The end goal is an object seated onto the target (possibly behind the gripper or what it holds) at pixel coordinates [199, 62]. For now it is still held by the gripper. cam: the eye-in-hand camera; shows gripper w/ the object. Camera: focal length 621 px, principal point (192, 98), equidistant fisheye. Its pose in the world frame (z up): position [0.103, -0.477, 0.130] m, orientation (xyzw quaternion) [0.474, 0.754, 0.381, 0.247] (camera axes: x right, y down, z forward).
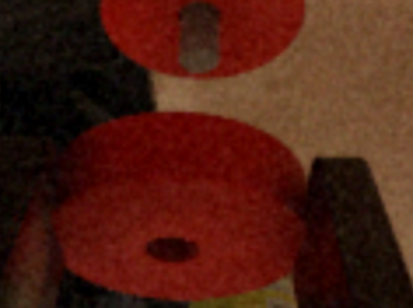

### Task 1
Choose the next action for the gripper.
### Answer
Swing the object's tail end 5° away from the camera, pivoting on its leading end. Shift the object 2.7 mm right. Then push it straight on.
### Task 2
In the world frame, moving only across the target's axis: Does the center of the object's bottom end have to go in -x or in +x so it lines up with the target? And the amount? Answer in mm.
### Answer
-x, 1.1 mm
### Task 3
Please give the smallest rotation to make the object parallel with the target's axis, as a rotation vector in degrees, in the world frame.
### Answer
[-2, 4, 0]
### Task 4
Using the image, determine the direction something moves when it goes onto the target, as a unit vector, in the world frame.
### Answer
[0.00, 0.00, -1.00]
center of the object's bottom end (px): (179, 188)
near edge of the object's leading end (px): (179, 108)
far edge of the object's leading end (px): (179, 245)
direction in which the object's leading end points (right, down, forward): [0.02, -0.76, 0.65]
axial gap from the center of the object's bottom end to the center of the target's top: 23.9 mm
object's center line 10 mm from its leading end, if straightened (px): (178, 252)
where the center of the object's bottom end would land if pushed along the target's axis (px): (183, 61)
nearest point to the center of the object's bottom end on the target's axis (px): (198, 189)
